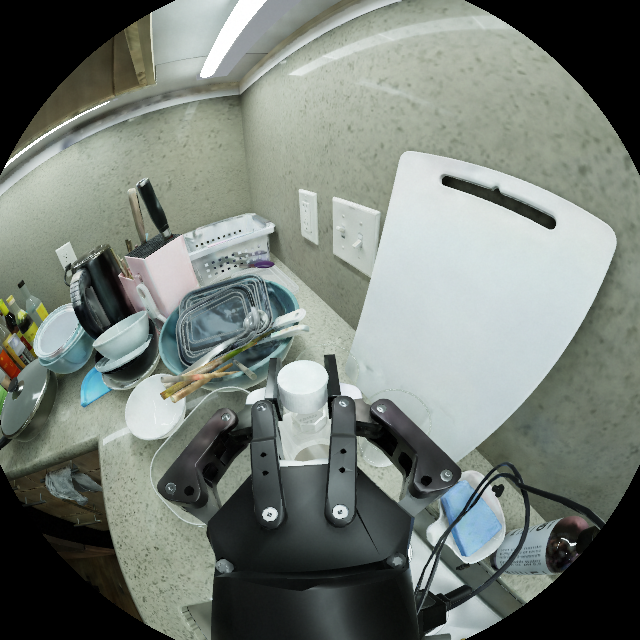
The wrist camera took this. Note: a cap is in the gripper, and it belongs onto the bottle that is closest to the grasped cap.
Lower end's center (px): [304, 395]
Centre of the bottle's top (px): [308, 409]
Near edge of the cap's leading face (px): [307, 413]
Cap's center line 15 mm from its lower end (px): [302, 378]
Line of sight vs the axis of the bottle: 27°
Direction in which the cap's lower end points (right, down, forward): [0.03, 0.87, 0.50]
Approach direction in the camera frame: [0.03, 0.74, 0.67]
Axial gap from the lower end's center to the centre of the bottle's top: 17.2 mm
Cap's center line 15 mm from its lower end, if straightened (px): [302, 382]
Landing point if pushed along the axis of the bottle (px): [306, 407]
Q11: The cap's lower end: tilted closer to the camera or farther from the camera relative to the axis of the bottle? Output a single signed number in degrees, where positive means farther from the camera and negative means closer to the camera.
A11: -12
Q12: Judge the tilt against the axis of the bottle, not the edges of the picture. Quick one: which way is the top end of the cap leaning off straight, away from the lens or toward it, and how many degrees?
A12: Away from the lens, 12°
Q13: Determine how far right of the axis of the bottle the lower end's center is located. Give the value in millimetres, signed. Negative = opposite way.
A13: -1.1
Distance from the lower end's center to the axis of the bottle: 2.0 mm
